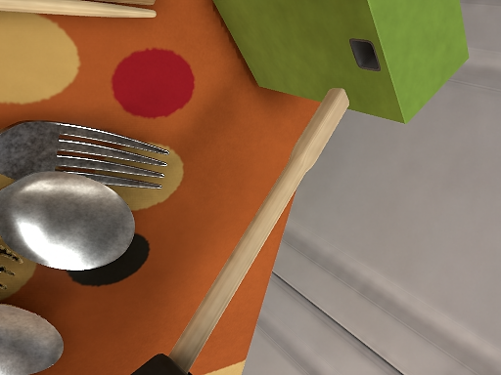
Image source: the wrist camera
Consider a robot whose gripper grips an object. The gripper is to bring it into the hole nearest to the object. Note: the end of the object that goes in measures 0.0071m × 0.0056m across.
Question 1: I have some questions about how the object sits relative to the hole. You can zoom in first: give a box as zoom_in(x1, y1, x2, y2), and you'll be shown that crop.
zoom_in(250, 20, 410, 180)
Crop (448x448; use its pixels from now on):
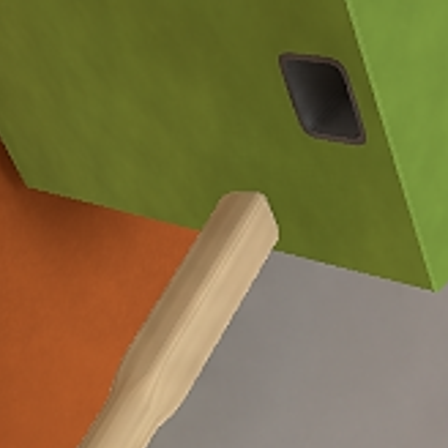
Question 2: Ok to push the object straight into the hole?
Not yet. Tilt the object's tail end 11 degrees up in the image and 11 degrees farther from the camera, pivoting on its leading end. Shift the object 4 mm up in the image and 4 mm closer to the camera. Then slide it straight in.
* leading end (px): x=254, y=211
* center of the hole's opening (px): x=322, y=99
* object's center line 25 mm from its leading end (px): x=157, y=371
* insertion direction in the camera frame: [0.69, -0.68, 0.23]
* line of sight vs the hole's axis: 55 degrees
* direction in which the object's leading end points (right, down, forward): [0.49, -0.77, 0.41]
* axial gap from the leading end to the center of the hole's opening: 14 mm
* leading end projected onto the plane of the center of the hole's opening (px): x=328, y=137
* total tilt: 16 degrees
